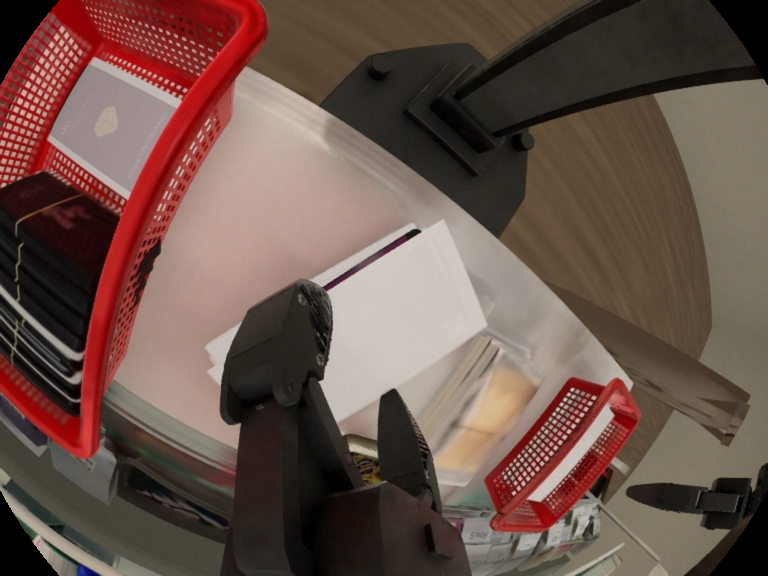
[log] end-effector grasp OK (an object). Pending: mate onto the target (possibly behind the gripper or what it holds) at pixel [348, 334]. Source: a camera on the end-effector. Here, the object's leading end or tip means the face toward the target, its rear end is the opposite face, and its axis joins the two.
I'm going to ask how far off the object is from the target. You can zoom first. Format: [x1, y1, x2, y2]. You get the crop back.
[160, 80, 600, 520]
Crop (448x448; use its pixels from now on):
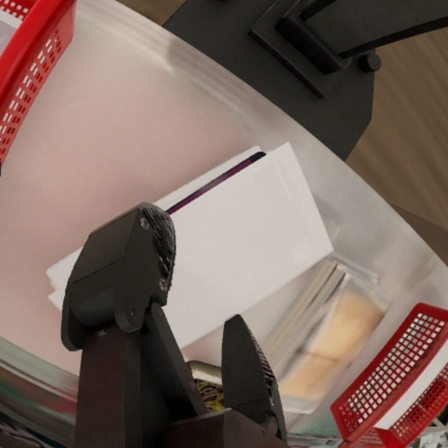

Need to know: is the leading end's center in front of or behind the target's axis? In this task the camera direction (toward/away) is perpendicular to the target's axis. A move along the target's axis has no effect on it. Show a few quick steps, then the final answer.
Leading end at [199, 275], target at [191, 258]
Gap along the axis ≈ 18.0 mm
Pushed straight on, it lands at [194, 264]
Its miss has a component of 6.6 px away from the viewer
Scale that way ≈ 1.36 px/mm
Offset = 6.6 / 1.36 = 4.9 mm
So: behind

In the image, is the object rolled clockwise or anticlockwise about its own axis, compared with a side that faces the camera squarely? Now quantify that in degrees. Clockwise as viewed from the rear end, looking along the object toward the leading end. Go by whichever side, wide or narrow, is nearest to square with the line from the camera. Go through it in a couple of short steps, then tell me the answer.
Across its leading end, its midline runs from [93, 339] to [313, 201]
Square to the camera, that would run from [76, 319] to [320, 225]
So it's rolled about 13° anticlockwise
So: 13° anticlockwise

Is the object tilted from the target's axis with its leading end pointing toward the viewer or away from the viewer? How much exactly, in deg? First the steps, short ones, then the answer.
If it were straight, the object would be seen about 26° from end-on
It's seen about 33° from end-on
Its rear end leans 33 - 26 = 7° away from the viewer, so its leading end points toward the viewer
So: 7° toward

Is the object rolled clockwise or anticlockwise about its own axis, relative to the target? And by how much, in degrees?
0°
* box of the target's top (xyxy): [65, 147, 309, 351]
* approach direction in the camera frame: [-0.25, -0.22, 0.94]
